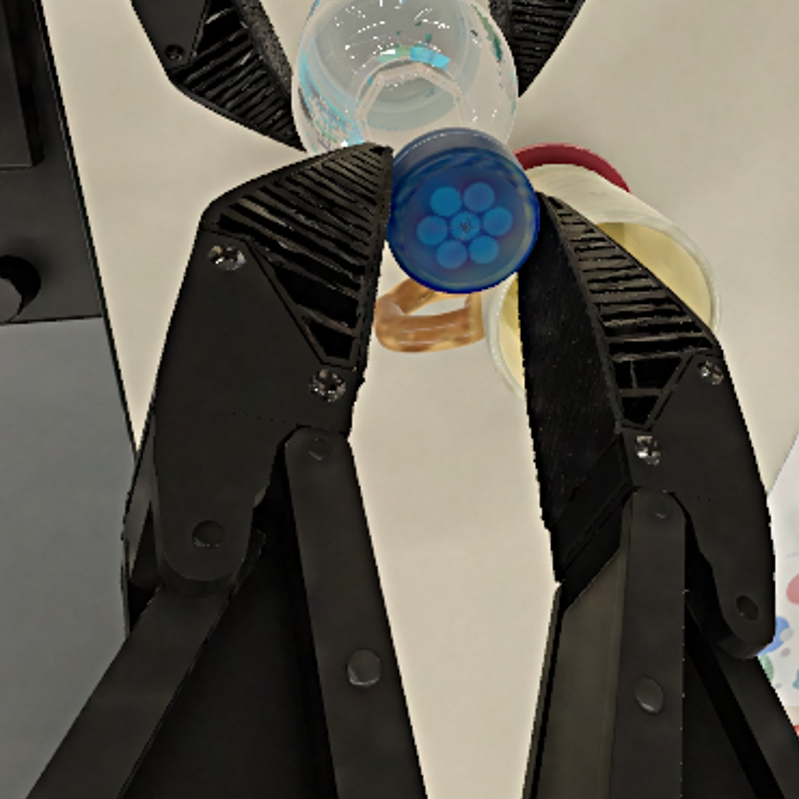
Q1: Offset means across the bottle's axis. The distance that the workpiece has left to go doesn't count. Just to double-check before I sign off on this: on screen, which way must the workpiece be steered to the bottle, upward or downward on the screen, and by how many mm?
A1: Upward, 12 mm
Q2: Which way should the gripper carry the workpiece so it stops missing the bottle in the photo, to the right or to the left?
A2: It should carry it to the left.
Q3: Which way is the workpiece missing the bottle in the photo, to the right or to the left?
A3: It's missing it to the right.
